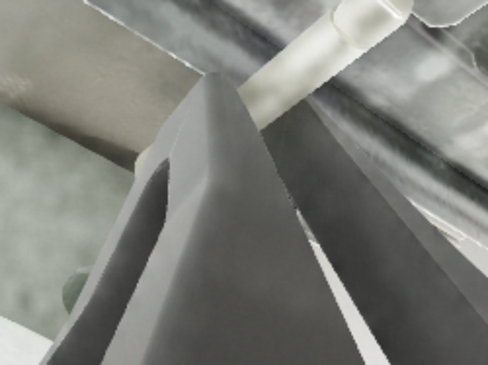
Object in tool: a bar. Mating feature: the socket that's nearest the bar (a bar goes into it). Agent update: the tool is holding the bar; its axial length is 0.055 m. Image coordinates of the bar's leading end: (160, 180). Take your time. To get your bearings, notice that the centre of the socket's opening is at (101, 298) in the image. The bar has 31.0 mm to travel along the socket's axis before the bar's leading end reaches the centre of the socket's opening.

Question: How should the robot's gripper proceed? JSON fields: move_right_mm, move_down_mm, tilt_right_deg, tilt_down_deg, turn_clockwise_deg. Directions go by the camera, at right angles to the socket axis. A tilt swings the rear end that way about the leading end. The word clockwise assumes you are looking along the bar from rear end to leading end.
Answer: {"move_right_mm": 0.0, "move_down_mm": 8.8, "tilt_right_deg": -8, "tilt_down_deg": -6, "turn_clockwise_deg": 0}

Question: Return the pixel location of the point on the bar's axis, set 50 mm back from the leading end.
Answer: (355, 16)

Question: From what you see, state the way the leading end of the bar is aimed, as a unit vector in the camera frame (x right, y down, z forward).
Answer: [-0.54, 0.46, 0.70]

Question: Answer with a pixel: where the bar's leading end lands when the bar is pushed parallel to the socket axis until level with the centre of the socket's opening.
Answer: (107, 257)
